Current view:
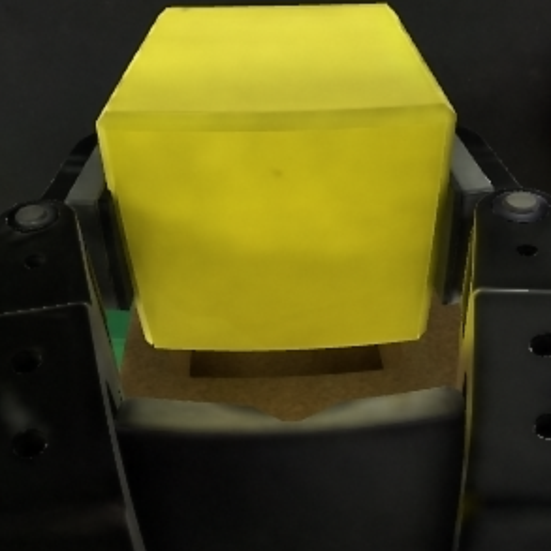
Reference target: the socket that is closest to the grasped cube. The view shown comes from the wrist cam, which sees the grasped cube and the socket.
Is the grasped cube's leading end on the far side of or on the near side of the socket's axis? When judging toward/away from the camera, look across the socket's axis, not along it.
near side
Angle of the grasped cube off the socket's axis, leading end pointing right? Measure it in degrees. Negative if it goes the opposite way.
0.9
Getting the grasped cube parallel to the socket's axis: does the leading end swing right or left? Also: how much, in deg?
0.9 degrees left
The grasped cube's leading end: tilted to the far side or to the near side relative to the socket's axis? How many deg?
1.2 degrees to the near side
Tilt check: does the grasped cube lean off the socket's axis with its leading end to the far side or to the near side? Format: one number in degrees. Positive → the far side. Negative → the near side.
-1.2
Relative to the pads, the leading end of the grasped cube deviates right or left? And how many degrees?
0.5 degrees right
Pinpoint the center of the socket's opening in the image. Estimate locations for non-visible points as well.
(281, 294)
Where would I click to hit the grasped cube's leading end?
(283, 264)
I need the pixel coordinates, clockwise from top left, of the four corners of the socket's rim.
(186, 228), (369, 224), (406, 367), (166, 376)
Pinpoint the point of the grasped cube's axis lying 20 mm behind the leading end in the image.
(278, 189)
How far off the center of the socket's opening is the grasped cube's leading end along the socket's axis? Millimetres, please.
25.3 mm
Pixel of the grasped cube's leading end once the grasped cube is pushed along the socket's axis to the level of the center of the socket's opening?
(286, 336)
